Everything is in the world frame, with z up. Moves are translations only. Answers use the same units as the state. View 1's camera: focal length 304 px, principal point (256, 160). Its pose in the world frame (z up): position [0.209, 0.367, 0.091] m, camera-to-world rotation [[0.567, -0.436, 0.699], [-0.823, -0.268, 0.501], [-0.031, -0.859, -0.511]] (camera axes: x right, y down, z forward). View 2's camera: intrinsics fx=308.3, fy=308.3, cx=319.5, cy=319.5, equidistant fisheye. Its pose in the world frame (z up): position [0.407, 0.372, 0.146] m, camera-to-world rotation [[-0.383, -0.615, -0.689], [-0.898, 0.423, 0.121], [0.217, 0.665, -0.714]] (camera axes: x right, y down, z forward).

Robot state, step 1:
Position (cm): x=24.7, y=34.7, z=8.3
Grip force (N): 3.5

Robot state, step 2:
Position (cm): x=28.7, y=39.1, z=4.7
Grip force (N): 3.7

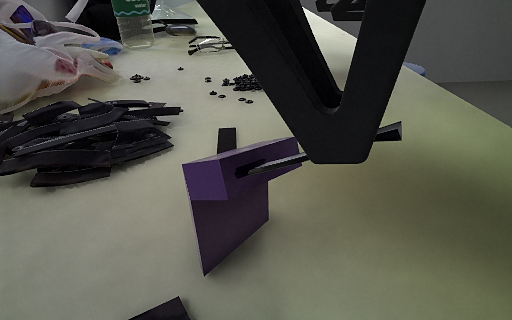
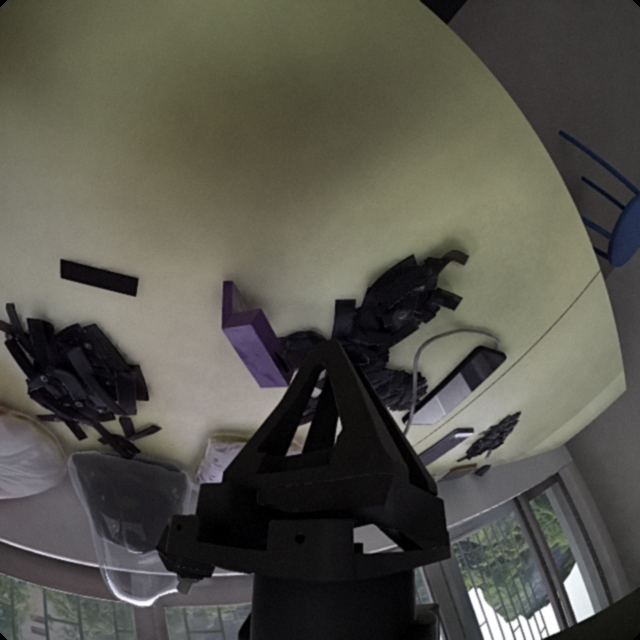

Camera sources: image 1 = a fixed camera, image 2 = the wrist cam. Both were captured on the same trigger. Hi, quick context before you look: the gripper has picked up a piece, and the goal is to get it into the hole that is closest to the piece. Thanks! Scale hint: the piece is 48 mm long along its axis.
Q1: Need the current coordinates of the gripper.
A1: x=28.7, y=39.1, z=4.7
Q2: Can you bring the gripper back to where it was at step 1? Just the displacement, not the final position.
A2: x=-4.0, y=-4.4, z=3.6
